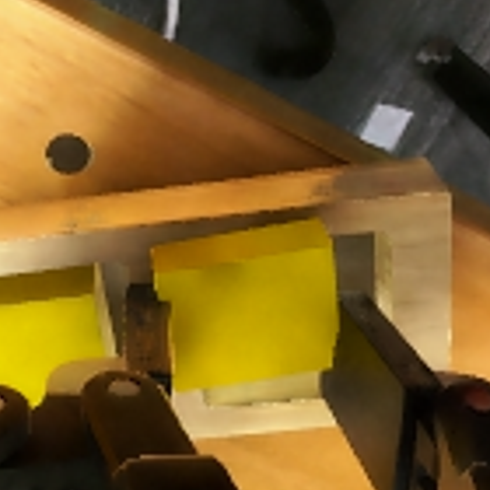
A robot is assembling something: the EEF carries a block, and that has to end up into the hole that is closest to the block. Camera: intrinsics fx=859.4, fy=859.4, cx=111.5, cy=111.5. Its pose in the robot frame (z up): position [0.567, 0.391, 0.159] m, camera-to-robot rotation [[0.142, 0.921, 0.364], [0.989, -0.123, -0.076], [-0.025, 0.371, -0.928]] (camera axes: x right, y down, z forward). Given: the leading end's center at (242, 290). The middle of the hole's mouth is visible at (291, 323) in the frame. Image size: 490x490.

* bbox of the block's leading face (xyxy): [148, 216, 333, 360]
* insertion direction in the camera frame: [0.03, -0.37, 0.93]
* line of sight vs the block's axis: 32.9°
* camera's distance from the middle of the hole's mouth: 18.0 cm
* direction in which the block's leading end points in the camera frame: [0.00, -0.34, 0.94]
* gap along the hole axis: 0.4 cm
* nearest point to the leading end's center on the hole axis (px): (294, 334)
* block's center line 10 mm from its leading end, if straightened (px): (249, 321)
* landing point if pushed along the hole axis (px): (240, 280)
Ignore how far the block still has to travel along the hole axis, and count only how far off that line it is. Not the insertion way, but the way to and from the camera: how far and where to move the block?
12 mm farther from the camera
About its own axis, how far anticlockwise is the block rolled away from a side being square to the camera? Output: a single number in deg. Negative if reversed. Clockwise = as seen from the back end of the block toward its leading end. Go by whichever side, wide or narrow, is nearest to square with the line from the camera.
-5.1
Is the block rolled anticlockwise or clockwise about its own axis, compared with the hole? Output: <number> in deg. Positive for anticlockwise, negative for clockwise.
2.7
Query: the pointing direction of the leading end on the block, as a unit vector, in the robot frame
[0.02, -0.03, -1.00]
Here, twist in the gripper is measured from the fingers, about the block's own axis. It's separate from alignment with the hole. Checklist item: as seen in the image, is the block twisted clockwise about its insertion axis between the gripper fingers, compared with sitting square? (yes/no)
No
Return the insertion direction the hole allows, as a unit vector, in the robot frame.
[0.00, 0.00, -1.00]
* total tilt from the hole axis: 2.2°
